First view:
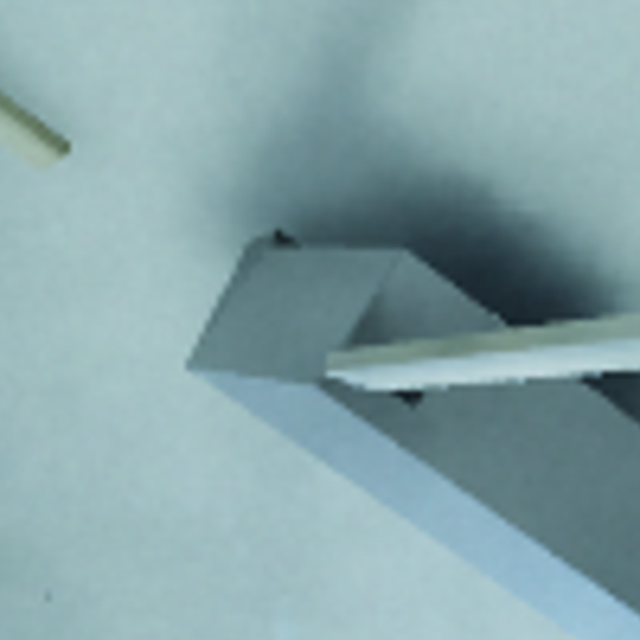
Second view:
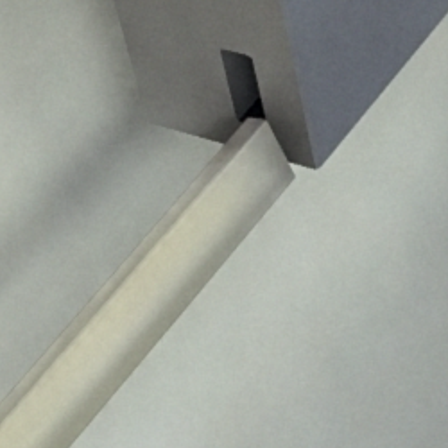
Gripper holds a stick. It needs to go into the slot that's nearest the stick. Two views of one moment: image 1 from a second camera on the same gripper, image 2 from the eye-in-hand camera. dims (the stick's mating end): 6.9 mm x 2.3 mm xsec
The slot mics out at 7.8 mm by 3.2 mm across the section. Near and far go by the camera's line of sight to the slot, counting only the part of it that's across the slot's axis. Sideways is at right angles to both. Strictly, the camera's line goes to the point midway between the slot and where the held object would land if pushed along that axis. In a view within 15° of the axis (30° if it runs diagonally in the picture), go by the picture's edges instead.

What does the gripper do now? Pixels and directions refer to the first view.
Tilt the stick's rear end 4° down in the image, pivoting on its leading end. Twist it 14° clockwise, as seen from its rear end. Move the stick 5 mm away from the camera. Then push it straight in.
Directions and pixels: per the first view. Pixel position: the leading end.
(352, 371)
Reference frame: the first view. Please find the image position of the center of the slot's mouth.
(395, 377)
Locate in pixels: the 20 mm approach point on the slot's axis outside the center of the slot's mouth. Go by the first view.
(470, 386)
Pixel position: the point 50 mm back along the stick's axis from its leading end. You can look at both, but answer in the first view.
(551, 353)
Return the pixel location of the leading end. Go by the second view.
(271, 147)
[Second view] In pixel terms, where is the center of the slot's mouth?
(244, 89)
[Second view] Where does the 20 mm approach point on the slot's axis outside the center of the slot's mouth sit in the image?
(106, 246)
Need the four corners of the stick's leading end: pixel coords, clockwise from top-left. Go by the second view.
(246, 116), (267, 118), (296, 178), (276, 175)
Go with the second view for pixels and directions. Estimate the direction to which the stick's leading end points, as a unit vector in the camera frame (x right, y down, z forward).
[0.59, -0.69, 0.42]
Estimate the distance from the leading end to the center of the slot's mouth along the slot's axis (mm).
1 mm
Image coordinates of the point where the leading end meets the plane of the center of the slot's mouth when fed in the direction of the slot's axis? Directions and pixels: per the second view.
(278, 140)
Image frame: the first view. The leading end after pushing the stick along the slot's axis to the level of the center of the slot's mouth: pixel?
(349, 371)
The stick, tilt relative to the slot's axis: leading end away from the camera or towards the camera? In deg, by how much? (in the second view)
towards, 5°
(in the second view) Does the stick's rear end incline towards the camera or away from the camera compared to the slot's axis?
away
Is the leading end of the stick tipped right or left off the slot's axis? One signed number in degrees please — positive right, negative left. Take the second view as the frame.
1
